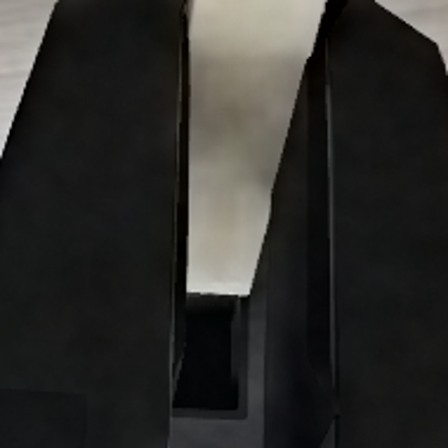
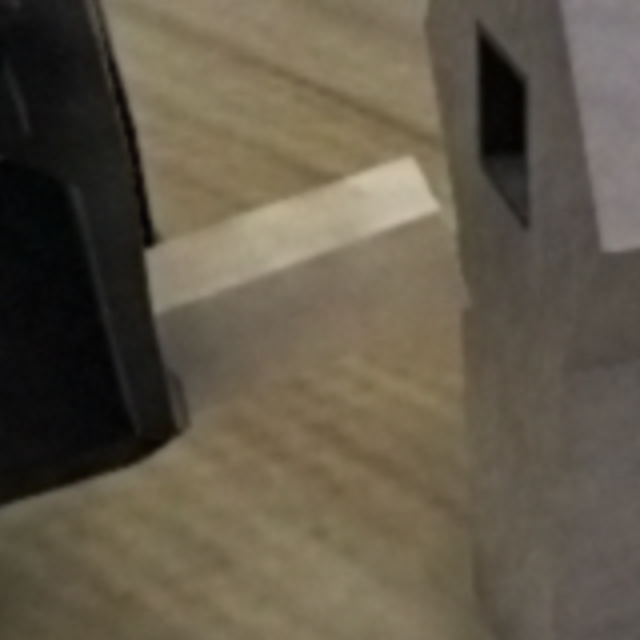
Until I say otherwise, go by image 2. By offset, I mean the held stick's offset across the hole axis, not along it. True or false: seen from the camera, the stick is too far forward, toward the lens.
False
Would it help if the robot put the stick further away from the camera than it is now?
No
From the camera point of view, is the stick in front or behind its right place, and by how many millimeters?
Behind, 5.6 mm
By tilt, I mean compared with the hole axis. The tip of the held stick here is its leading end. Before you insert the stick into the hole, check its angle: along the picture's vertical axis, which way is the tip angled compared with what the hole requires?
Up
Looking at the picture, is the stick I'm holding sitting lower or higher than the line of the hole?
lower
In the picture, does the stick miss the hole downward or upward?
It misses downward in the picture.
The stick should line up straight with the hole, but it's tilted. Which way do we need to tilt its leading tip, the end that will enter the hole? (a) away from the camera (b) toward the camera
a
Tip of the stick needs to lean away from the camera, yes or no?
Yes
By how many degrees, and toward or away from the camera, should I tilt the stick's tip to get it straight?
9 degrees, away from the camera.
